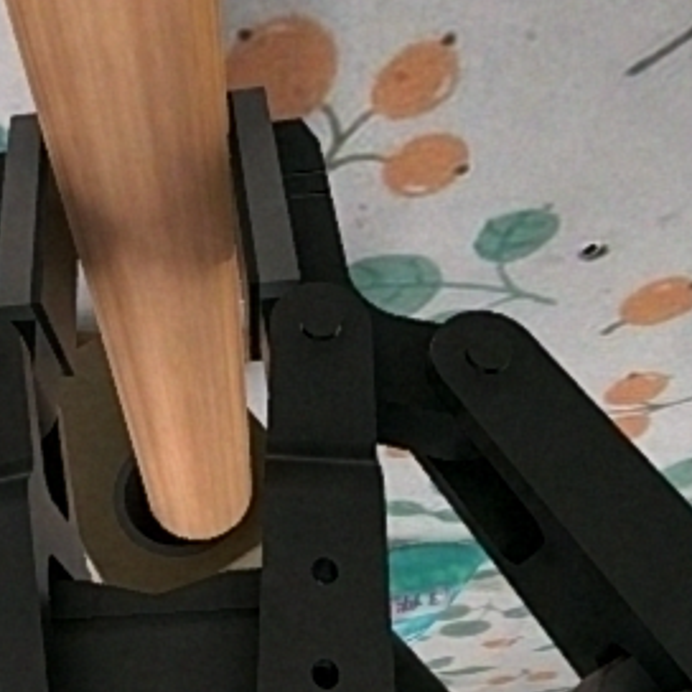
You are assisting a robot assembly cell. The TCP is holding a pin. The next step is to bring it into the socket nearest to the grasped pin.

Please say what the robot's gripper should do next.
Move the pin 5 mm to the left and 2 mm away from the viewer. Then push it straight in.
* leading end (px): [199, 490]
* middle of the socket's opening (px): [178, 491]
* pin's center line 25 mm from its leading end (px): [190, 440]
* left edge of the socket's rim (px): [123, 502]
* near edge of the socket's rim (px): [189, 545]
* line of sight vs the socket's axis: 26°
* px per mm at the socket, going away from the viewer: 3.6
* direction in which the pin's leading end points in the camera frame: [0.14, 0.66, 0.74]
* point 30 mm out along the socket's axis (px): [165, 434]
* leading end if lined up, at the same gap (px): [177, 486]
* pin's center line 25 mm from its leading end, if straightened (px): [190, 443]
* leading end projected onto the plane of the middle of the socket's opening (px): [200, 495]
